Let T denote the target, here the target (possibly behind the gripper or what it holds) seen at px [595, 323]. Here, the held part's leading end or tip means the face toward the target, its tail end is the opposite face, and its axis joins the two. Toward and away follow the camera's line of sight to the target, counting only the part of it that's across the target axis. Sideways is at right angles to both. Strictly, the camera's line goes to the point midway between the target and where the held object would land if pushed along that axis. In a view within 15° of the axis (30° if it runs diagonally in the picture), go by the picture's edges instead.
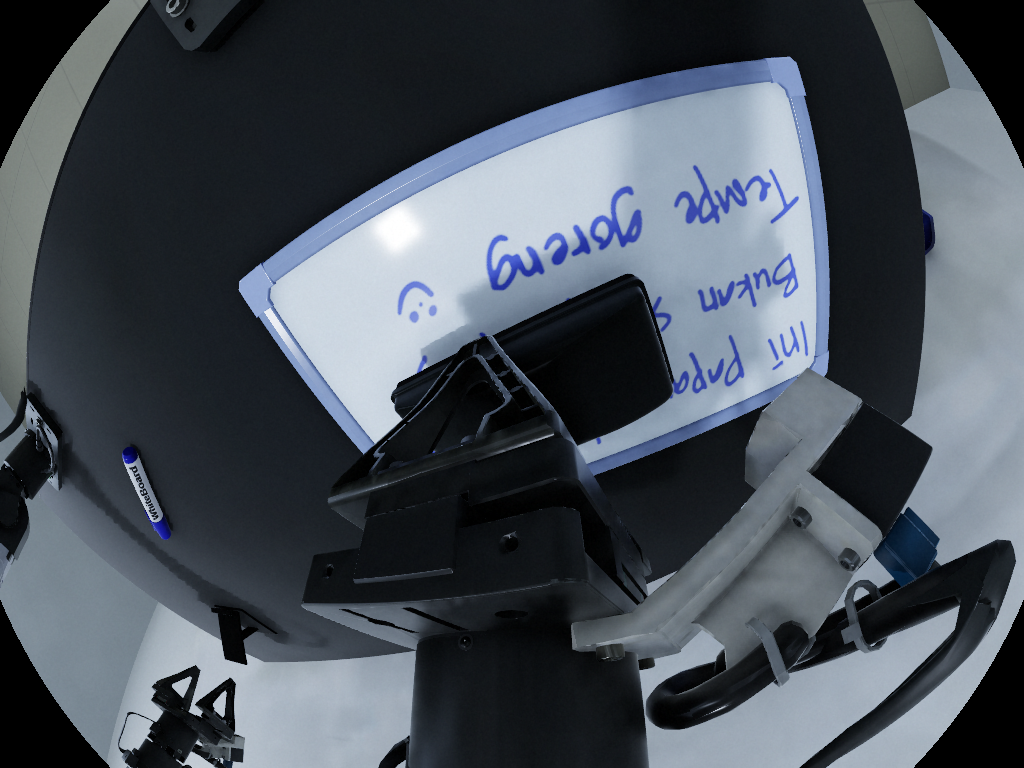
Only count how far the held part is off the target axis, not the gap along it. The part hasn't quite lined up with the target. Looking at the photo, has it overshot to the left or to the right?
It has overshot to the left.
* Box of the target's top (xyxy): [261, 79, 816, 514]

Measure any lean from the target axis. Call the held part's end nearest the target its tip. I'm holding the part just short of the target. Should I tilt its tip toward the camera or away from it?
Away from the camera.

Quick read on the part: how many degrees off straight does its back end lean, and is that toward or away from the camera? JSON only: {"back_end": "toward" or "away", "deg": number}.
{"back_end": "away", "deg": 6}
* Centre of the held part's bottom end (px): [533, 378]

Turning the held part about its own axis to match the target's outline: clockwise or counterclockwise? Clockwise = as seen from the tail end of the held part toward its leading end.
Clockwise

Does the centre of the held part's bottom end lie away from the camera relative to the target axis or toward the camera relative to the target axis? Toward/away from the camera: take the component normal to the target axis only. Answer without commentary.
Away
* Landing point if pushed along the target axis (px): [528, 350]
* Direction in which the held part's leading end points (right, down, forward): [-0.04, -0.62, 0.78]
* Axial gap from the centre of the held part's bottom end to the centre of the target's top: 26 mm

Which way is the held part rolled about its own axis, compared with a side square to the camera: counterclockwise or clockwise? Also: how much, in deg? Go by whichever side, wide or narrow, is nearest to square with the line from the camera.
Counterclockwise, 19°
